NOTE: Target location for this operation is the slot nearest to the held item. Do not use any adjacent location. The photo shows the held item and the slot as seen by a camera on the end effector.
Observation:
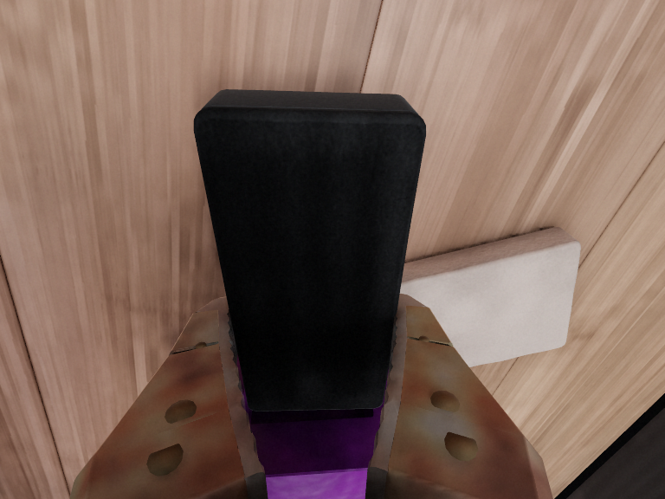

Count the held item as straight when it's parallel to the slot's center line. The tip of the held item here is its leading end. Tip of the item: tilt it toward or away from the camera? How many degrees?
Toward, 3°
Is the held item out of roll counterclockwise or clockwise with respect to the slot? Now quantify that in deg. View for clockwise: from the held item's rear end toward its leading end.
clockwise, 2 degrees
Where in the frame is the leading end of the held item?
(316, 386)
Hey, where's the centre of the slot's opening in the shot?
(306, 394)
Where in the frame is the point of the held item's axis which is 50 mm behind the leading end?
(316, 311)
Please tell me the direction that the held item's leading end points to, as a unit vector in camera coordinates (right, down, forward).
[-0.02, 0.82, 0.57]
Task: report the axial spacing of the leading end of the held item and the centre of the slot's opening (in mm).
6.0 mm
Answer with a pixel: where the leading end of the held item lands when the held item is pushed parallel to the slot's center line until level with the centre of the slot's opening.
(316, 394)
